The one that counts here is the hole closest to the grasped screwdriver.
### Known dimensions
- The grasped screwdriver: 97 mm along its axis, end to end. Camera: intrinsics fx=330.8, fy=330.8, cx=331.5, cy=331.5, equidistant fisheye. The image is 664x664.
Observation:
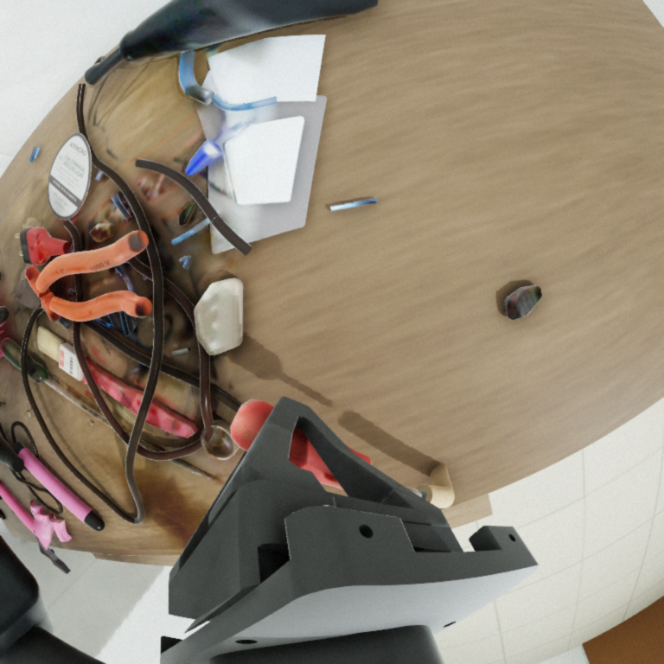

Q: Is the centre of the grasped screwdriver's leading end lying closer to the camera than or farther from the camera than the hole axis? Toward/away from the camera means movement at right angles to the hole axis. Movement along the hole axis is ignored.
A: closer
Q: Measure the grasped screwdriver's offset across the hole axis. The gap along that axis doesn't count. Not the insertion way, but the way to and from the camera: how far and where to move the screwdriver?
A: 3 mm farther from the camera
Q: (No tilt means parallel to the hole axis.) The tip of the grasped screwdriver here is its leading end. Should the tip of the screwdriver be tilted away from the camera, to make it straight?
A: Yes
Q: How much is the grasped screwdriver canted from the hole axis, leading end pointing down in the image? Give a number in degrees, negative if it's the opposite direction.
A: 12
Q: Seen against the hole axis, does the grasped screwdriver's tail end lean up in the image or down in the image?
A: up
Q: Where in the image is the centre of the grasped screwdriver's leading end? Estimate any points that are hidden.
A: (420,496)
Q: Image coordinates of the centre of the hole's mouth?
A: (422,496)
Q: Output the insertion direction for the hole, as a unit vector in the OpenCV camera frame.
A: [0.73, 0.41, 0.54]
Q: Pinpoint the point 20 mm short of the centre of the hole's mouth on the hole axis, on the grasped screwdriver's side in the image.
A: (399,493)
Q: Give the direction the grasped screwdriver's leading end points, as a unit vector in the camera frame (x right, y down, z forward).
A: [0.86, 0.48, 0.16]
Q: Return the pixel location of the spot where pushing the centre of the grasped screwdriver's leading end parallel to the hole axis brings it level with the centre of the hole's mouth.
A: (426,496)
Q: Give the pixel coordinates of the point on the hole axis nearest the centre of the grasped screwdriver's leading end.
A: (416,495)
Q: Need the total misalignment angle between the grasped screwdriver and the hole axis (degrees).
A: 24°
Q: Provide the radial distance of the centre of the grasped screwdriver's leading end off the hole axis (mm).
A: 3 mm
